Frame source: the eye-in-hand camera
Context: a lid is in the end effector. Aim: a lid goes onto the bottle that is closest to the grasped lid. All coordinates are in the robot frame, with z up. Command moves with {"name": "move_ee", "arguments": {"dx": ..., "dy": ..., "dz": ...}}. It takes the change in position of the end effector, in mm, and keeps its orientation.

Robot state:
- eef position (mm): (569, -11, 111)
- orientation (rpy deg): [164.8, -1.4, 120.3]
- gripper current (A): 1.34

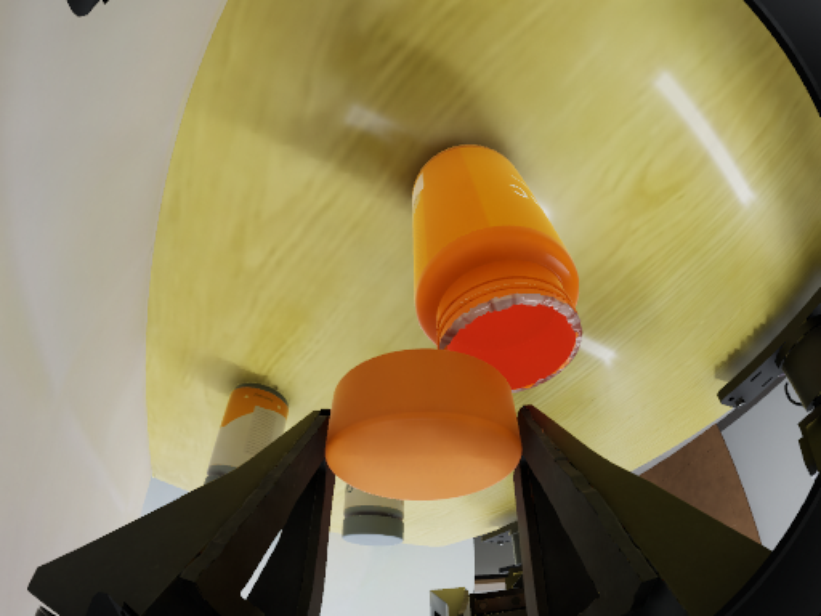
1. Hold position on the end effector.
{"name": "move_ee", "arguments": {"dx": 0, "dy": 0, "dz": 0}}
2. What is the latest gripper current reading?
1.34 A
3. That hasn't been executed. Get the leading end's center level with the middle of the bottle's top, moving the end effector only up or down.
{"name": "move_ee", "arguments": {"dx": 0, "dy": 0, "dz": -7}}
